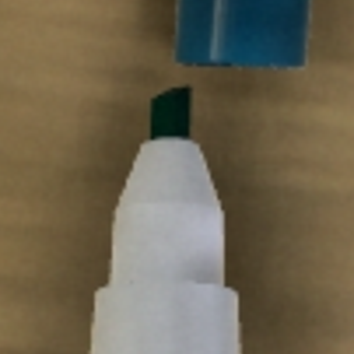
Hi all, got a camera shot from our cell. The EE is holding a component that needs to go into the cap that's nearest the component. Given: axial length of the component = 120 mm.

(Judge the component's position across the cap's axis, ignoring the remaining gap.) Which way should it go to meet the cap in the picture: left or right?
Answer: Right
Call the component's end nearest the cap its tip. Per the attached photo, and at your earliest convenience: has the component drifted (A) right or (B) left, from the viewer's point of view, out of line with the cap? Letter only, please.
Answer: B
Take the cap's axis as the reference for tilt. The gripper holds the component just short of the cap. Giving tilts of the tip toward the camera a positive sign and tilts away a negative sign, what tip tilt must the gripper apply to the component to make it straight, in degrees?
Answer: +18°
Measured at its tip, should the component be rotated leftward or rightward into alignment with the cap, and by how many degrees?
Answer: Rightward, 2°
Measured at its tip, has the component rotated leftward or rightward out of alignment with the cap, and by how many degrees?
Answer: Leftward, 2°
